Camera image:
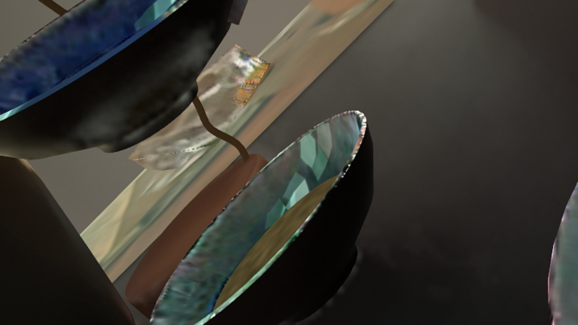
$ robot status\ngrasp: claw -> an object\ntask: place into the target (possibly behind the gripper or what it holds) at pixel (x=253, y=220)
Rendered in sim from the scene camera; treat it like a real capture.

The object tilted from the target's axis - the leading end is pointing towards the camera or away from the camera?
away
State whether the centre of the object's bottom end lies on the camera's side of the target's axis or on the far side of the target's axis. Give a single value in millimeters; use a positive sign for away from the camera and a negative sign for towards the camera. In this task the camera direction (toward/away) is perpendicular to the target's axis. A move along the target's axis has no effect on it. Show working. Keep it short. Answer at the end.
Leading end at (149, 117), target at (253, 220)
Gap along the axis ≈ 41.4 mm
Pushed straight in, it lands at (266, 225)
Its miss has a component of 13.1 px towards the camera
Scale that way ≈ 0.87 px/mm
Offset = 13.1 / 0.87 = 15.1 mm
Answer: -15.1
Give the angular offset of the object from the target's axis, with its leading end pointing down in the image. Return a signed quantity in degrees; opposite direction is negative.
12
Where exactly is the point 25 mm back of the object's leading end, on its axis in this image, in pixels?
(92, 34)
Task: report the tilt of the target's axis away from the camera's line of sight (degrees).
77 degrees
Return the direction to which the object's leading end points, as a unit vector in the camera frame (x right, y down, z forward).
[0.49, 0.78, 0.40]
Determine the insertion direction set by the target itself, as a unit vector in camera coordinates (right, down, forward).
[0.71, 0.68, 0.21]
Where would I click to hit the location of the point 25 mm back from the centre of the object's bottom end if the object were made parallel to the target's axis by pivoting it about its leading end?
(74, 47)
